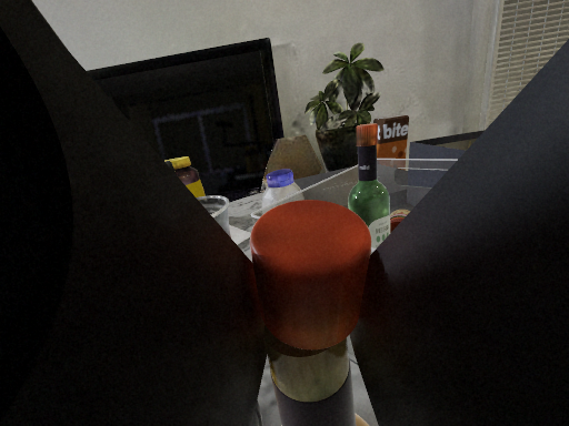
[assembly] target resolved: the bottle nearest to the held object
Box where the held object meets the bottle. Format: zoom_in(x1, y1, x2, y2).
zoom_in(170, 156, 440, 426)
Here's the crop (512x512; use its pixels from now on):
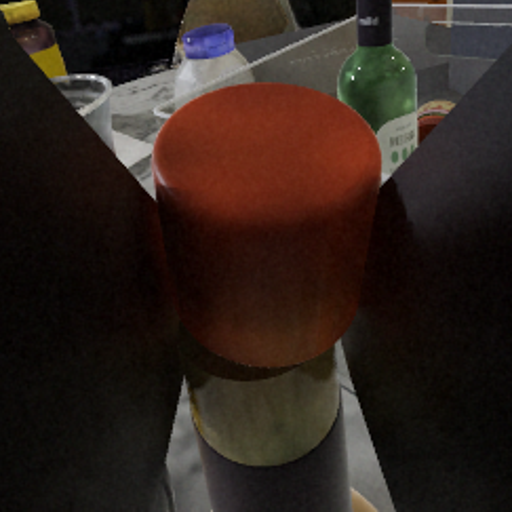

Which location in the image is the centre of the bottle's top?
(251, 309)

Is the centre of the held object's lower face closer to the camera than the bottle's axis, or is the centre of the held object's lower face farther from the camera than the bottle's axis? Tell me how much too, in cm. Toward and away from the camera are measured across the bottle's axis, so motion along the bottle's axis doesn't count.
Farther, 0.04 cm

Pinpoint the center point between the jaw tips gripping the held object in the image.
(254, 274)

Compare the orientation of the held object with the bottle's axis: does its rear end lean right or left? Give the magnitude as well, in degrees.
Right, 5 degrees

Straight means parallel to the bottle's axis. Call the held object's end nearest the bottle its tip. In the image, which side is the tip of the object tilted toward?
Left

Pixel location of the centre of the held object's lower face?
(263, 274)

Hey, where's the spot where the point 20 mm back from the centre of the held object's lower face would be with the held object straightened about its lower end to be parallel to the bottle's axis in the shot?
(242, 131)

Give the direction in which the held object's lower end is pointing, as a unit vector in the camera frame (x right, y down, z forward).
[0.05, 0.83, 0.56]

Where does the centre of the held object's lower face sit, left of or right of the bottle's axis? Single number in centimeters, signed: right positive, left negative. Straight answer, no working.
+0.23

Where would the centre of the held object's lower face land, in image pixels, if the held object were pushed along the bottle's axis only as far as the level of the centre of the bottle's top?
(268, 305)

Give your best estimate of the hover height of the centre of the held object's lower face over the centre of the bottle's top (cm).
0.50 cm

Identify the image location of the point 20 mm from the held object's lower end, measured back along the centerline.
(265, 151)

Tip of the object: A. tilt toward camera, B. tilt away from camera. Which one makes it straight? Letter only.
A
